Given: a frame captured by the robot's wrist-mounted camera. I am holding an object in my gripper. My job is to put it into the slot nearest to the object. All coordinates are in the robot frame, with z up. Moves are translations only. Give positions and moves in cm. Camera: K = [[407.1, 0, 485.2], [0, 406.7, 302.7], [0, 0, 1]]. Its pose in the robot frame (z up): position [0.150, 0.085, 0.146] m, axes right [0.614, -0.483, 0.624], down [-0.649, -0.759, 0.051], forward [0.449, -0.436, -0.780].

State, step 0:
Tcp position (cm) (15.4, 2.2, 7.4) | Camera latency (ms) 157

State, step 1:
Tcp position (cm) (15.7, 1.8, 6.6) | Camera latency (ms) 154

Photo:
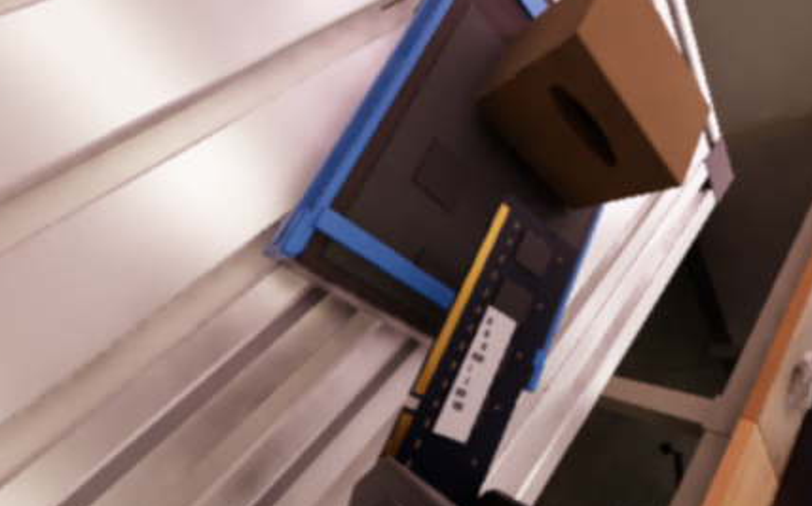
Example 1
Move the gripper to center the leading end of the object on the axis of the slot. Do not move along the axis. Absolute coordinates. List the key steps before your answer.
Now at (15.7, 1.8, 6.6)
Move by (0.1, -0.4, -0.7)
x: 15.7 + 0.1 = 15.8
y: 1.8 - 0.4 = 1.4
z: 6.6 - 0.7 = 5.9
Answer: (15.8, 1.4, 5.9)
